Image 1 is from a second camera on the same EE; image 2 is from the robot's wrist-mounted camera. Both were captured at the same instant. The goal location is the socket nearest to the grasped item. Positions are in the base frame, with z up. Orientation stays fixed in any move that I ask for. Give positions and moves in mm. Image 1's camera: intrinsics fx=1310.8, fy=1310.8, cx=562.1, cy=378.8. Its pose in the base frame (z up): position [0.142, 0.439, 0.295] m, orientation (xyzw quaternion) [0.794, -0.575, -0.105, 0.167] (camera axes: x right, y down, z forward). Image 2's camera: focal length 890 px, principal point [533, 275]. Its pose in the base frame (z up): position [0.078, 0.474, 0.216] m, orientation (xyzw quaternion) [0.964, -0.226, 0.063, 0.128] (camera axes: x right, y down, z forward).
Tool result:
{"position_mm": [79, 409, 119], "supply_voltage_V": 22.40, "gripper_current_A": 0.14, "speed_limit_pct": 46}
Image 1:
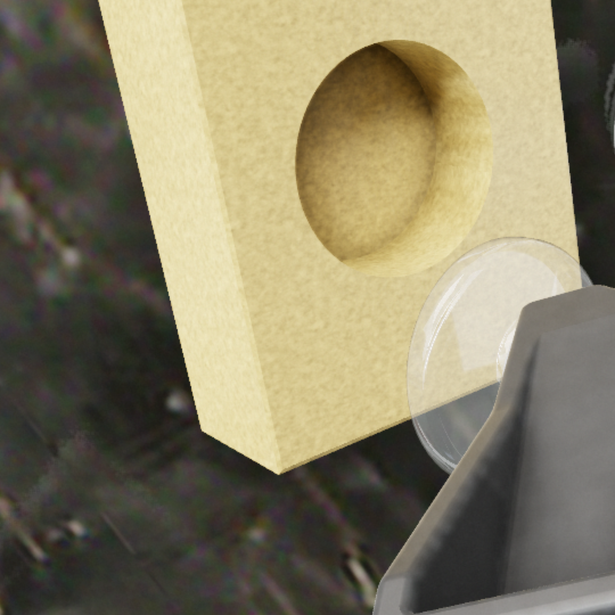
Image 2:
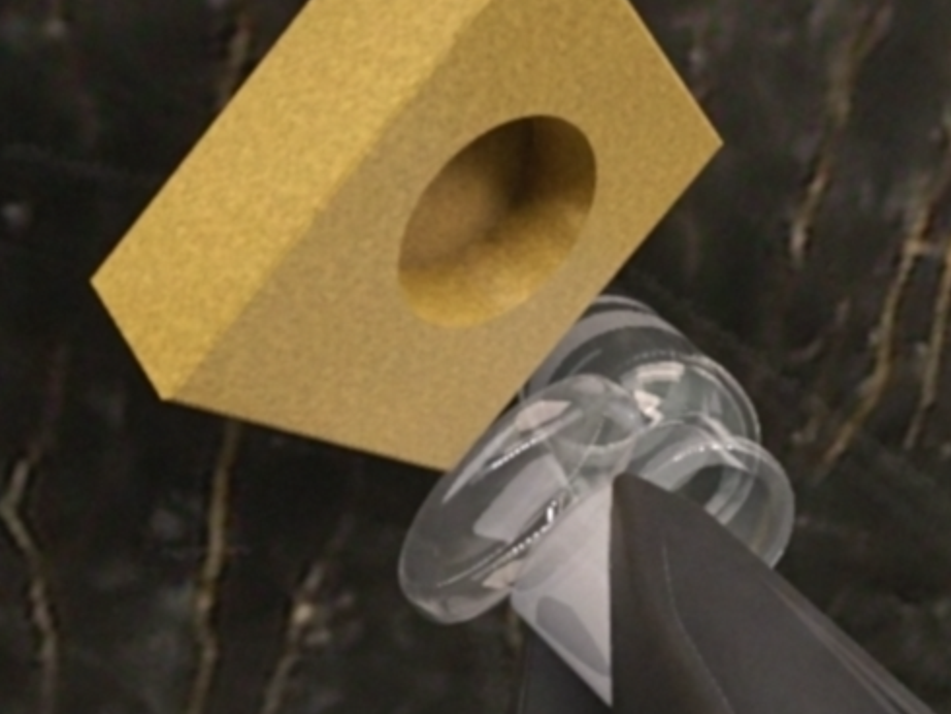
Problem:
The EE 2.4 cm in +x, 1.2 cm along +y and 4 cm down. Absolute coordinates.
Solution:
[103, 421, 79]
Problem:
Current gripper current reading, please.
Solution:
0.14 A
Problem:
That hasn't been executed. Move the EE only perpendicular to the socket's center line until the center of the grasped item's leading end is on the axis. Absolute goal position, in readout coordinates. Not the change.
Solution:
[105, 411, 112]
